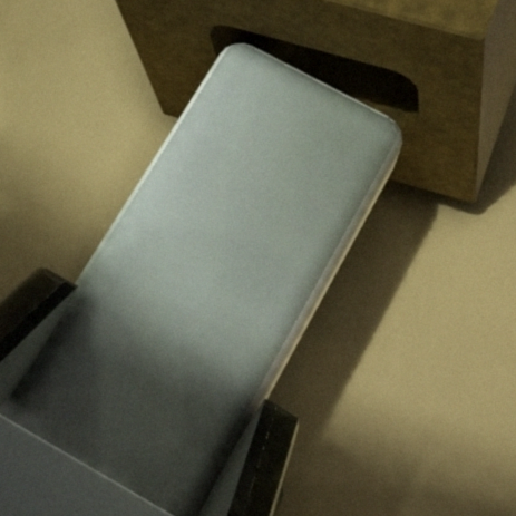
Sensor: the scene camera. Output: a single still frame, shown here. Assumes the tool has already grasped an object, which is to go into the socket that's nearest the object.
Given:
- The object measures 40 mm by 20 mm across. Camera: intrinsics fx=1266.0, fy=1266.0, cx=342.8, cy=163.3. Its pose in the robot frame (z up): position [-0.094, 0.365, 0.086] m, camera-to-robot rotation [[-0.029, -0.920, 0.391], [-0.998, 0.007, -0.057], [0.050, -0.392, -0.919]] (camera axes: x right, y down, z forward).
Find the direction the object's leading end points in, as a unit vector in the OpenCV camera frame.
[0.46, -0.81, 0.35]
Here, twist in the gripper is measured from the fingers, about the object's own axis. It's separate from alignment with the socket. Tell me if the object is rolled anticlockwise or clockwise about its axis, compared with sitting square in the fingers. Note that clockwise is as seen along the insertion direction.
anticlockwise
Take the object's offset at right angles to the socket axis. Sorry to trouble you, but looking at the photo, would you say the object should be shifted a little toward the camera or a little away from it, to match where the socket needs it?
toward
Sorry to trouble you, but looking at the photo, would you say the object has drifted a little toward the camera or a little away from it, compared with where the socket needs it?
away
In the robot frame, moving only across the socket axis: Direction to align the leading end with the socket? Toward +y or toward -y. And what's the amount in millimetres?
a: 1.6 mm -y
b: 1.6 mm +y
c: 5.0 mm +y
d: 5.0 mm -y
b
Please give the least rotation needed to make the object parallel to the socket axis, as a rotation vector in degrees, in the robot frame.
[0, 1, 8]
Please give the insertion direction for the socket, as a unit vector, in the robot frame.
[0.93, -0.36, 0.00]
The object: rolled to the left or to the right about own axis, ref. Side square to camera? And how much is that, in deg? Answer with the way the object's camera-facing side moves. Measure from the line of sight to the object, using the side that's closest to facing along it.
8 degrees left
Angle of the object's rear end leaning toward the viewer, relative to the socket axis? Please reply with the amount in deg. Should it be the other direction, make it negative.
-2
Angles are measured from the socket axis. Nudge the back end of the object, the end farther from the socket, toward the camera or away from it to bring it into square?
Toward the camera
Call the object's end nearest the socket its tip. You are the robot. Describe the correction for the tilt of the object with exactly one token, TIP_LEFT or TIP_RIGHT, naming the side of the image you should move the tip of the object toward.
TIP_LEFT
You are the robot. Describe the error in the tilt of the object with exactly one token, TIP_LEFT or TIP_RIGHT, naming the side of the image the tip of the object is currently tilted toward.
TIP_RIGHT
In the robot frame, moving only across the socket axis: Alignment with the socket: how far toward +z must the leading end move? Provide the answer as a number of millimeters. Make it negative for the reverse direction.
+1.2
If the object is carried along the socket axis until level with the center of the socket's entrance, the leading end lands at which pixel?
(322, 83)
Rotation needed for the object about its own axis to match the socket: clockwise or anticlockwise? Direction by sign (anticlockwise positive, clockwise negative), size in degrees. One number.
+11
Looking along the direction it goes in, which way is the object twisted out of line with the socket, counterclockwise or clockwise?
It's twisted 11° clockwise out of line.
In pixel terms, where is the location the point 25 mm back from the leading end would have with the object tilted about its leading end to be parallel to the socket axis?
(274, 203)
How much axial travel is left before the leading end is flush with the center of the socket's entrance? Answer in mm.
2.5 mm
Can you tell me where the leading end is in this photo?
(318, 93)
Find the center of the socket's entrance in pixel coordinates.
(314, 77)
